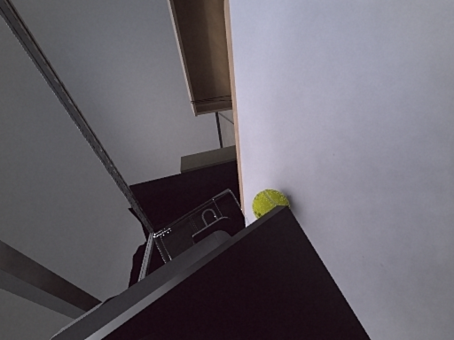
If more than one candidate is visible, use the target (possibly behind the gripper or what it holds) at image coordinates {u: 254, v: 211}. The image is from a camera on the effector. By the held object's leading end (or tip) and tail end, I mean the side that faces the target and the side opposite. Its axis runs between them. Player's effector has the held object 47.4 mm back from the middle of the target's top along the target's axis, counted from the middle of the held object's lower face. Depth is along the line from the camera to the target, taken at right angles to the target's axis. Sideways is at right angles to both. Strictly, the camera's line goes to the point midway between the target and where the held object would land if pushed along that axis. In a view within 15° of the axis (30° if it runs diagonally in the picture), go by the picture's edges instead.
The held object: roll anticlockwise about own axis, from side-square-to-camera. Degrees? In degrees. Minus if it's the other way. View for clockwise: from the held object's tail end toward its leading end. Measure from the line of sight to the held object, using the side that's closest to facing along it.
-11

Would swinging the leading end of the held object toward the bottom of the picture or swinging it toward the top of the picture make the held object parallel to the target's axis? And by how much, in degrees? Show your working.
Leading end at [230, 219]
50 mm back along its center line: [204, 236]
If it were straight, that would be at [201, 228]
The difference has a component of 8.2 px toward the bottom of the picture
At about 0.64 px/mm, that's 8.2 / 0.64 = 12.8 mm
Its tail end leans asin(12.8 / 50) = 15° that way, so its leading end points toward the top of the picture
Answer: Down, 15°

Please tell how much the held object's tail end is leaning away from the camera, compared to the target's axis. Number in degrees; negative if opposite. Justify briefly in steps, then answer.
If it were straight, the held object would be seen about 84° from end-on
It's seen about 84° from end-on
Its tail end leans 84 - 84 = 0°
Answer: 0

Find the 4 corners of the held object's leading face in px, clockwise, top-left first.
[212, 197], [229, 187], [289, 291], [230, 230]

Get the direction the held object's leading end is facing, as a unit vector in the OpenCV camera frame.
[0.85, -0.46, 0.26]

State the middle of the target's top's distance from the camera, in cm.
26.6 cm

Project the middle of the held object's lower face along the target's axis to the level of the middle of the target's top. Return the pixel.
[255, 211]

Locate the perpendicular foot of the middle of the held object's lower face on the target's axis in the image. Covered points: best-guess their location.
[230, 219]
